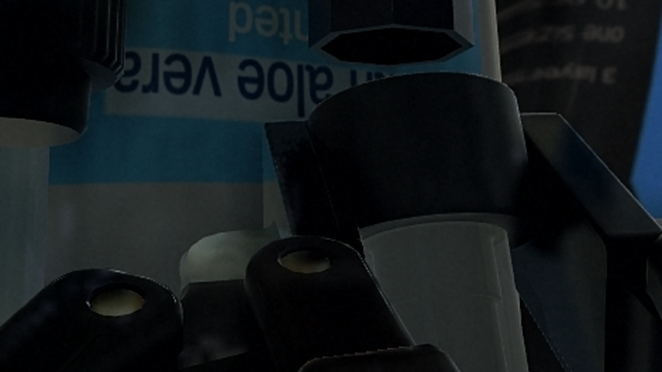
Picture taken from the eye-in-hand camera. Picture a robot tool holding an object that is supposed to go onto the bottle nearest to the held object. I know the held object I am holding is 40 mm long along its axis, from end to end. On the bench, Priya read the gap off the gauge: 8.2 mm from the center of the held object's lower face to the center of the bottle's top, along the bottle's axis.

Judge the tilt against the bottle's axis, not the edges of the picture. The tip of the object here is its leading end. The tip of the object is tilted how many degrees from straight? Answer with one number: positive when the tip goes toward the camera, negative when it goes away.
-8°
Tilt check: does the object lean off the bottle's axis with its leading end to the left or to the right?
Left
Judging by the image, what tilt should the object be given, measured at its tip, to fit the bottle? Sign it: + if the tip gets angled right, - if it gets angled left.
6°
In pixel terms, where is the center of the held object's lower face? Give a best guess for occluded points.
(409, 109)
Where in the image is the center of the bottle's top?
(390, 47)
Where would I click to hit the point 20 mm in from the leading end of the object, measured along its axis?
(434, 266)
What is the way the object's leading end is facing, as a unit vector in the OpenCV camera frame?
[-0.04, -0.89, 0.46]
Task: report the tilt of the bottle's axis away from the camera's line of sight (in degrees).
74
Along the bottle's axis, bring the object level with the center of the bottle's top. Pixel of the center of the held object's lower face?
(406, 47)
